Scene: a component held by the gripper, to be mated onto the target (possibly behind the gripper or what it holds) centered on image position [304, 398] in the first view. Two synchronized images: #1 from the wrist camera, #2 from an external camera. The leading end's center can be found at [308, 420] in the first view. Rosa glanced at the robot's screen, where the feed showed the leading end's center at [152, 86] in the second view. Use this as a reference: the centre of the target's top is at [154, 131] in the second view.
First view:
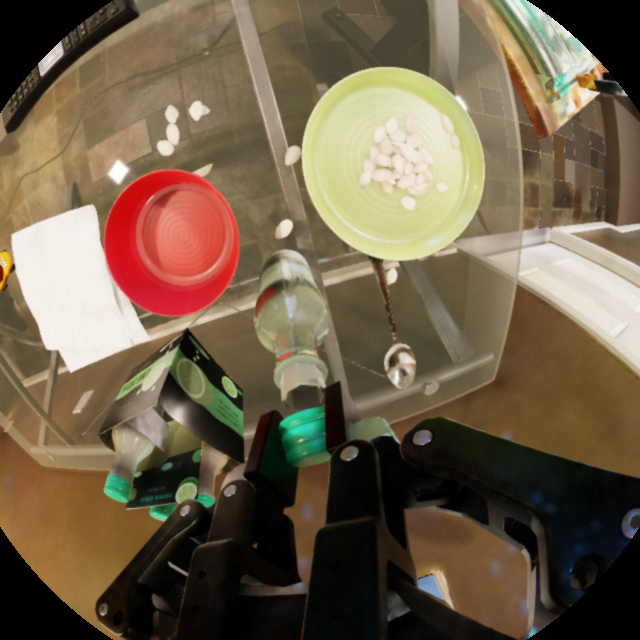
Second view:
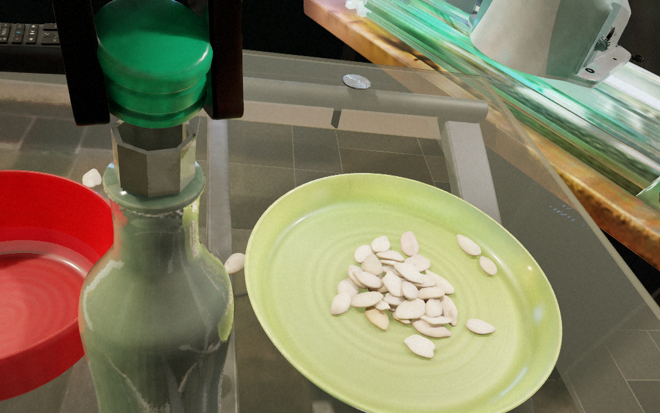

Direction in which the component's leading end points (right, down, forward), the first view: [-0.29, -0.72, 0.63]
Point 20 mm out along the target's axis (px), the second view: [151, 56]
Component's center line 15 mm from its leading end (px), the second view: [153, 38]
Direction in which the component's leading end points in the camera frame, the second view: [-0.29, 0.50, 0.82]
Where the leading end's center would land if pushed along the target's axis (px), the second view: [153, 130]
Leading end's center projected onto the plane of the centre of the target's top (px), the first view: [304, 398]

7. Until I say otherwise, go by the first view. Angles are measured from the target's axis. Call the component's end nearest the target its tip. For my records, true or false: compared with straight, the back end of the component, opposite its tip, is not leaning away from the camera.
False

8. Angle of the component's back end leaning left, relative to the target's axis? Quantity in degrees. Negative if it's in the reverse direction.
-6

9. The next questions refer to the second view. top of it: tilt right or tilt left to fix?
left

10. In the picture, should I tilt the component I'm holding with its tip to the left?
No
